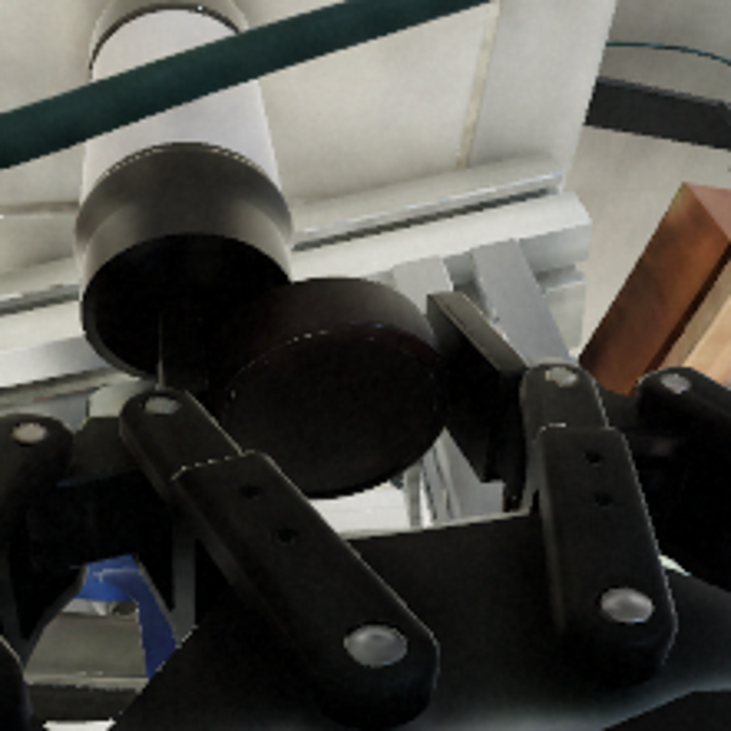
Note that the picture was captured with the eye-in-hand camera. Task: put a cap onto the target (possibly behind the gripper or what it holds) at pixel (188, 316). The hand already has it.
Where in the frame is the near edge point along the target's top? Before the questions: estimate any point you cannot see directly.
[170, 234]

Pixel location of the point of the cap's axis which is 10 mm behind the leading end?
[328, 408]

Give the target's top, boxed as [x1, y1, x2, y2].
[80, 233, 297, 386]

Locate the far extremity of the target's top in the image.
[203, 385]

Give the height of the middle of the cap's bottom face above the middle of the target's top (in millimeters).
6.3 mm

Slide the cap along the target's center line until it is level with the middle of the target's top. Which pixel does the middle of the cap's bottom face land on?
[315, 347]

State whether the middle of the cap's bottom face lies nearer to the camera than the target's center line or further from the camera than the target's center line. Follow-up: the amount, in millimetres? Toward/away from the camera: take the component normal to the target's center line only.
further, 13.4 mm

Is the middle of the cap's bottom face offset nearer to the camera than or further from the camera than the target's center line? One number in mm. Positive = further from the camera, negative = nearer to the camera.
+13.4

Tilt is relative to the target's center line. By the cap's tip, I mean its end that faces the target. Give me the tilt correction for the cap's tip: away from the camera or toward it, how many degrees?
Toward the camera, 7°
